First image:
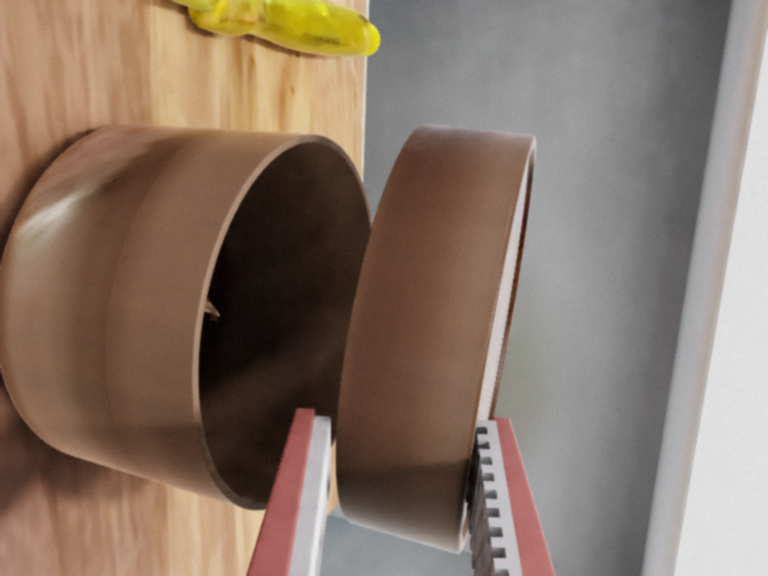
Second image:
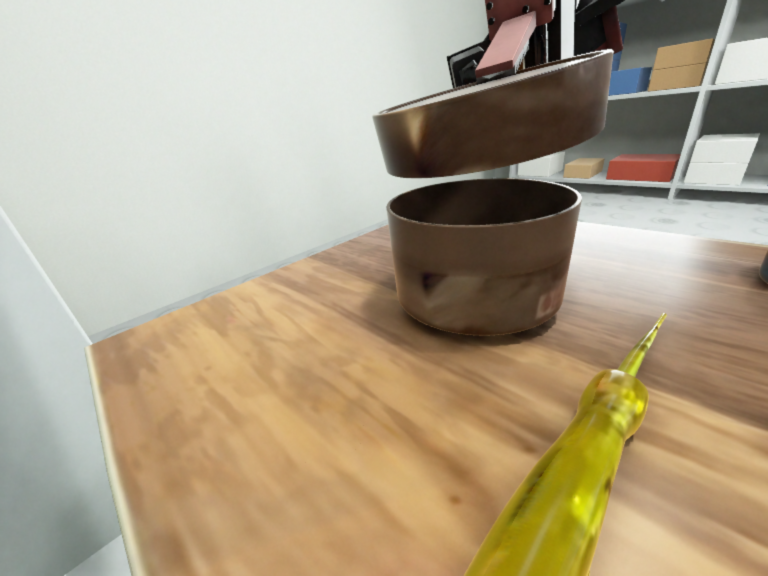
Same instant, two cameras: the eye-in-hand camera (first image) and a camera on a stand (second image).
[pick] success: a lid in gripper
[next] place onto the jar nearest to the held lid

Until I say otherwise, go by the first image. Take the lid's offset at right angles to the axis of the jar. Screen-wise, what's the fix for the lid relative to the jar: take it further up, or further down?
Take it further down on the screen.
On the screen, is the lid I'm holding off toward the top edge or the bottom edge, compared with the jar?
top
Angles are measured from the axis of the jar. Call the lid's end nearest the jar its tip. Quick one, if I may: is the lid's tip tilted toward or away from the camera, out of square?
Toward
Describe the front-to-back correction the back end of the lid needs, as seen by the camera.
Leaning toward the camera
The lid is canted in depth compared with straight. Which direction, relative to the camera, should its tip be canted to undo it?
Away from the camera
